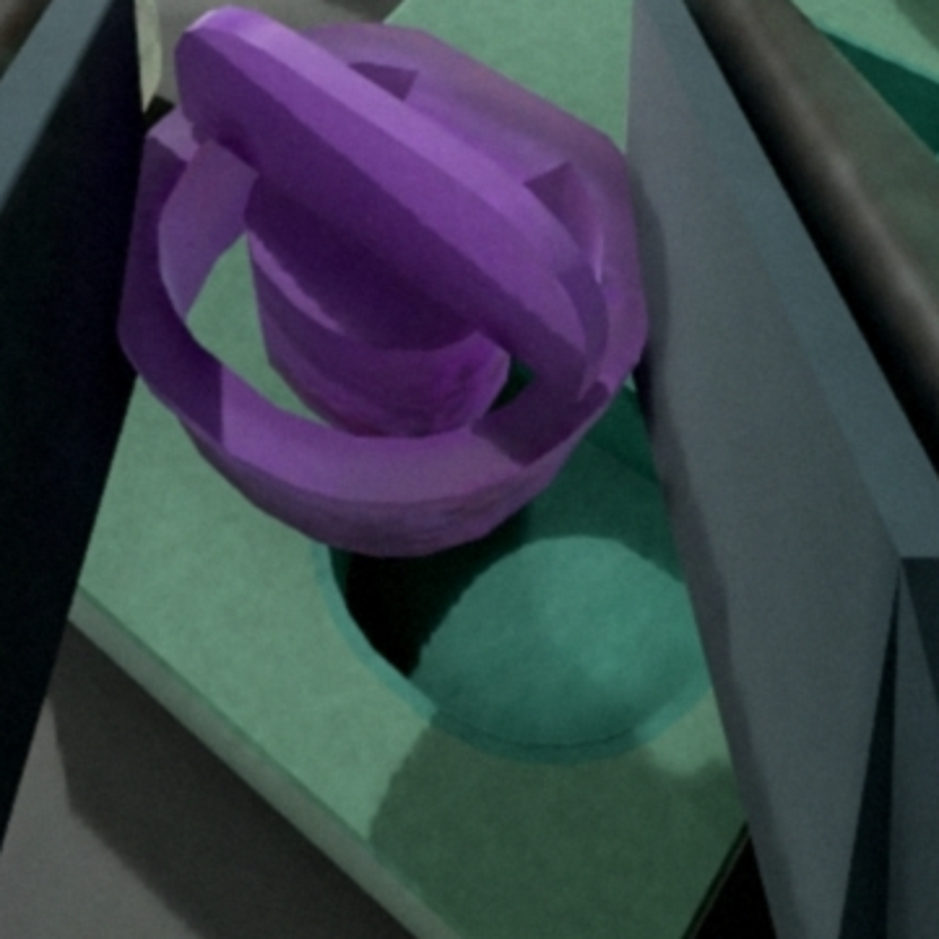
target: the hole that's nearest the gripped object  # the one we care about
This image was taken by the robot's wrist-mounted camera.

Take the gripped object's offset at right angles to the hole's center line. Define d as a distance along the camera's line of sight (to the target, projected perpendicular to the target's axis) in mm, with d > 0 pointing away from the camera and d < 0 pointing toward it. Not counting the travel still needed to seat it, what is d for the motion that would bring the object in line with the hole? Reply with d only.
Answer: -0.7

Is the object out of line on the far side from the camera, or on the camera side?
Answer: On the far side from the camera, 0.7 mm.

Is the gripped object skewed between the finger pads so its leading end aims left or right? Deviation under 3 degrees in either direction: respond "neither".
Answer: neither
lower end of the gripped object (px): [382, 337]
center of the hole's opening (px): [532, 520]
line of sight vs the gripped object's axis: 28.4 degrees
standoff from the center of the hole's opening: 0.0276 m
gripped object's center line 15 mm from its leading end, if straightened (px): [356, 194]
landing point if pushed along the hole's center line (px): [414, 520]
